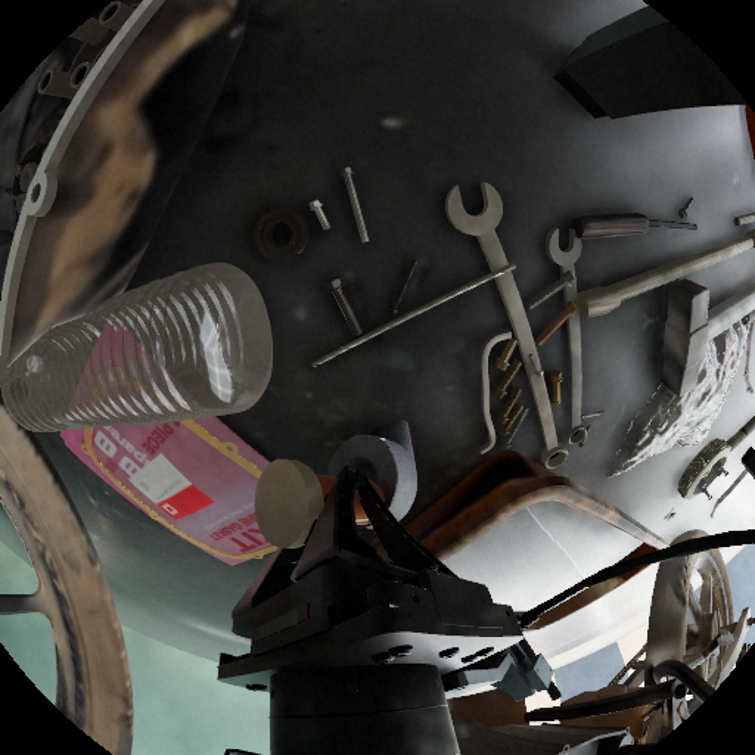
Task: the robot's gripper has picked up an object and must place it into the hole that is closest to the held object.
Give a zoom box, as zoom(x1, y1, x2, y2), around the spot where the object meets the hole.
zoom(240, 440, 500, 700)
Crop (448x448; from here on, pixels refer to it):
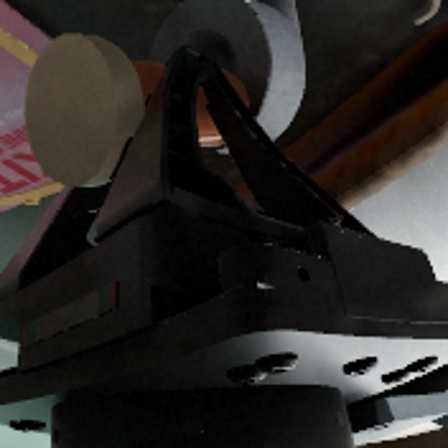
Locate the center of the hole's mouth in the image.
[202, 70]
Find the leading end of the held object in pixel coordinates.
[219, 106]
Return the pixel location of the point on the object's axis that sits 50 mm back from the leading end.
[101, 104]
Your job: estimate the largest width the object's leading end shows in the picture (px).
74 px
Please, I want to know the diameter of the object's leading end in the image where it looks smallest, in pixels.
60 px
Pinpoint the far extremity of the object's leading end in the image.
[190, 102]
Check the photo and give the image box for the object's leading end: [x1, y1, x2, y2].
[191, 70, 250, 143]
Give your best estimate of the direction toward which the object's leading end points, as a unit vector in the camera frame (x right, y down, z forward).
[0.59, 0.30, 0.75]
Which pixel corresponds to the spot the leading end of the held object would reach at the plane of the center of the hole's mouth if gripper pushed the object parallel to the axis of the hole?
[226, 107]
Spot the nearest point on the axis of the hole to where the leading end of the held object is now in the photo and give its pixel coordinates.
[195, 68]
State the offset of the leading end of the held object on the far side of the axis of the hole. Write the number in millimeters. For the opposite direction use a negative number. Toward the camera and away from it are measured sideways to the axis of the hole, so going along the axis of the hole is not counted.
-13.4
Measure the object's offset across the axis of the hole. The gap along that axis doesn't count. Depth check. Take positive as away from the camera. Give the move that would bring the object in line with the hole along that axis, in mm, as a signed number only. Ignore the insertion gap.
+13.4
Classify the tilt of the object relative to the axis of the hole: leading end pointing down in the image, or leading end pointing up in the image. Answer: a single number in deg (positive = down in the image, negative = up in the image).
-4
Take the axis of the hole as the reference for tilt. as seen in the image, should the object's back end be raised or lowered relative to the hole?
it should be raised.
